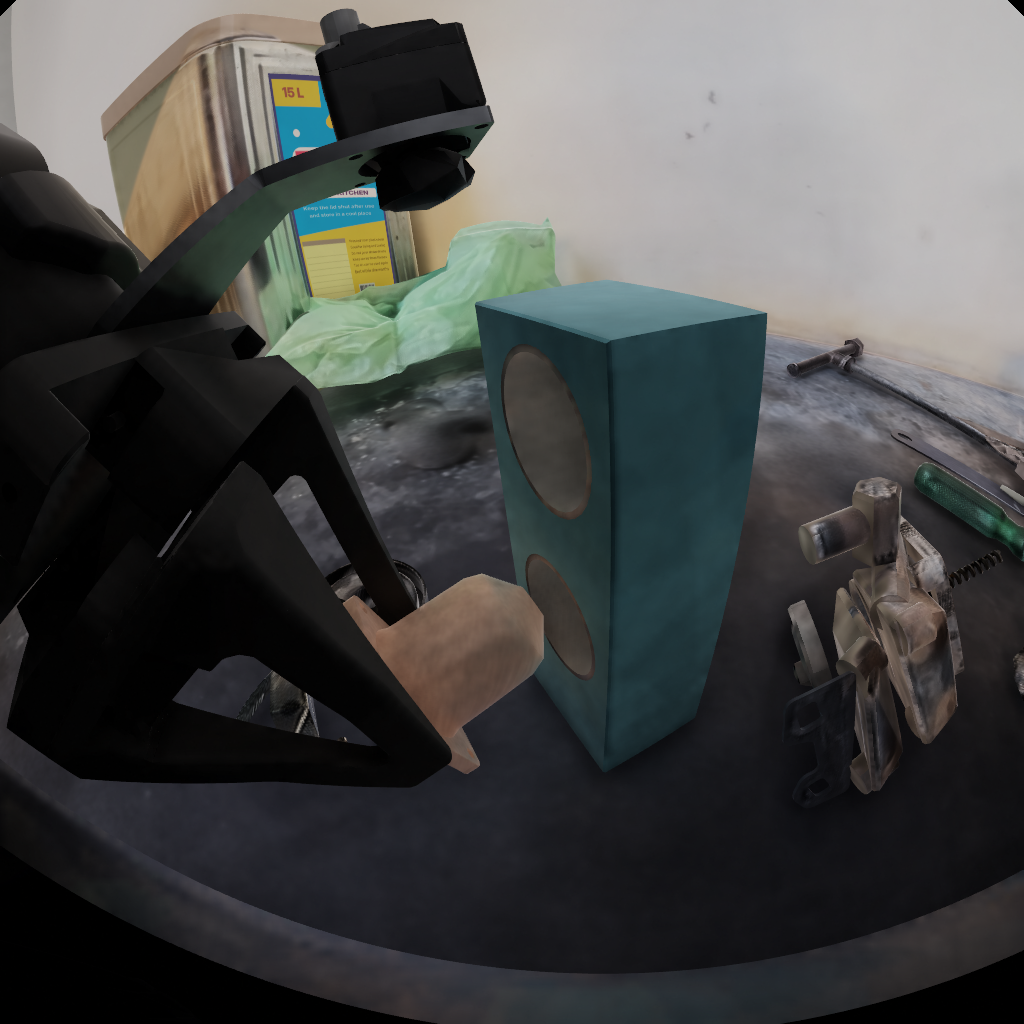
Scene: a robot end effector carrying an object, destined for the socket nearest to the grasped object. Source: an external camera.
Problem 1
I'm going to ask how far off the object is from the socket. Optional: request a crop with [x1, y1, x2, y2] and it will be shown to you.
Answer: [340, 390, 640, 690]
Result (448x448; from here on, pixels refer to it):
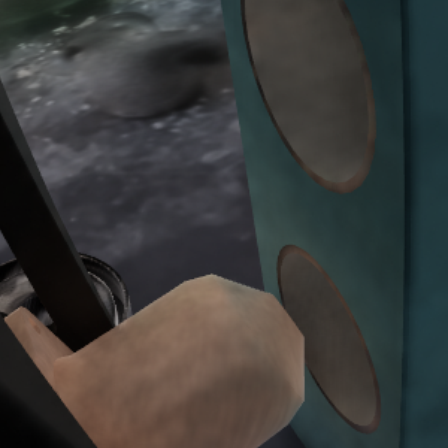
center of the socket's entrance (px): (325, 341)
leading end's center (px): (288, 315)
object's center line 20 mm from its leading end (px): (194, 382)
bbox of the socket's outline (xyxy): [280, 253, 376, 425]
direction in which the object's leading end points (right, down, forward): [0.81, -0.58, 0.10]
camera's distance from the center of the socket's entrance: 12.9 cm
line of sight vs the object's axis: 88 degrees
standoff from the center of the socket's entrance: 4.2 mm
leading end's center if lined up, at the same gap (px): (303, 350)
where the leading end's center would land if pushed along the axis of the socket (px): (309, 306)
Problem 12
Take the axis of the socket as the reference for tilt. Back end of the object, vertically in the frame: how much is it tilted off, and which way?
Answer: 12°, down
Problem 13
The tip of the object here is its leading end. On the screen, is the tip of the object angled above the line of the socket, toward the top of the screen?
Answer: Yes
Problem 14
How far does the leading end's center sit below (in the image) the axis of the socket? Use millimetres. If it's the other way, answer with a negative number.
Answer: -6.6
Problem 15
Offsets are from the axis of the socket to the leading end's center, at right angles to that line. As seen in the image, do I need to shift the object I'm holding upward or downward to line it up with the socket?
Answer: downward
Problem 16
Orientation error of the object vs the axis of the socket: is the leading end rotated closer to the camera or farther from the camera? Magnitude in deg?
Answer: 15 degrees closer
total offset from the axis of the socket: 6.6 mm
